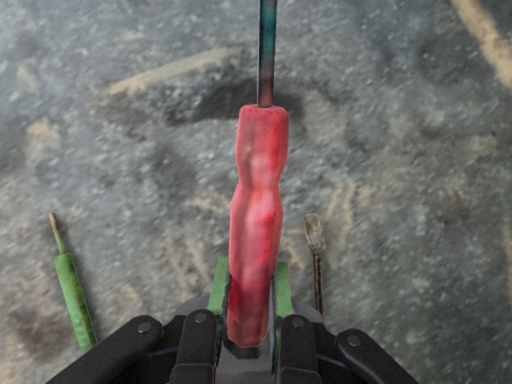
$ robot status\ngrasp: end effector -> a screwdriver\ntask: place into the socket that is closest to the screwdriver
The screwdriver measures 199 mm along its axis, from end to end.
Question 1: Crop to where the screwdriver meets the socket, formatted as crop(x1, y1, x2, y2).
crop(170, 134, 420, 384)
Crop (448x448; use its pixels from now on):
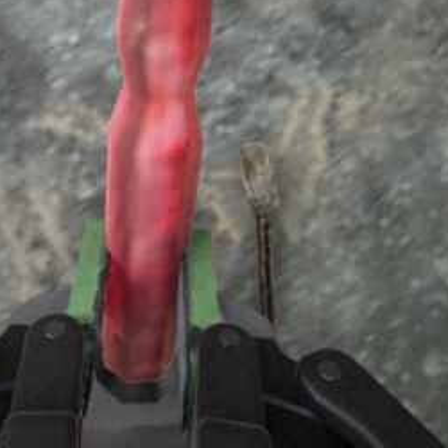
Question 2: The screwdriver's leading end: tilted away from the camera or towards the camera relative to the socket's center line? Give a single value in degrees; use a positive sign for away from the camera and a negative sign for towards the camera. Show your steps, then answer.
If it were straight, the screwdriver would be seen about 35° from end-on
It's seen about 37° from end-on
Its tail end leans 37 - 35 = 2° away from the camera, so its leading end points towards the camera
So: -2
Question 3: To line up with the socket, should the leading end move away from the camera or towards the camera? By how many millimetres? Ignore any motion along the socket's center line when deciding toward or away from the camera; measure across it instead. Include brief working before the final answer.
Leading end at (138, 353), socket at (135, 362)
Gap along the axis ≈ 20.2 mm
Pushed straight in, it lands at (127, 390)
Its miss has a component of 28.3 px towards the camera
Scale that way ≈ 2.75 px/mm
Offset = 28.3 / 2.75 = 10.3 mm
So: away, 10.3 mm
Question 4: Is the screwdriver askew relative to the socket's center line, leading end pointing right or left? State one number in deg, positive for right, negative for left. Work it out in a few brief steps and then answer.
Leading end at (138, 353)
50 mm back along its center line: (146, 229)
If it were straight, that would be at (171, 240)
The difference has a component of 26.8 px left
At about 3.7 px/mm, that's 26.8 / 3.7 = 7.2 mm
Its tail end leans asin(7.2 / 50) = 8° that way, so its leading end points right
So: 8
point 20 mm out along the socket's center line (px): (145, 326)
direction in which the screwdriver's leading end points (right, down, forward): [-0.06, 0.90, 0.44]
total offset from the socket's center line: 10.3 mm
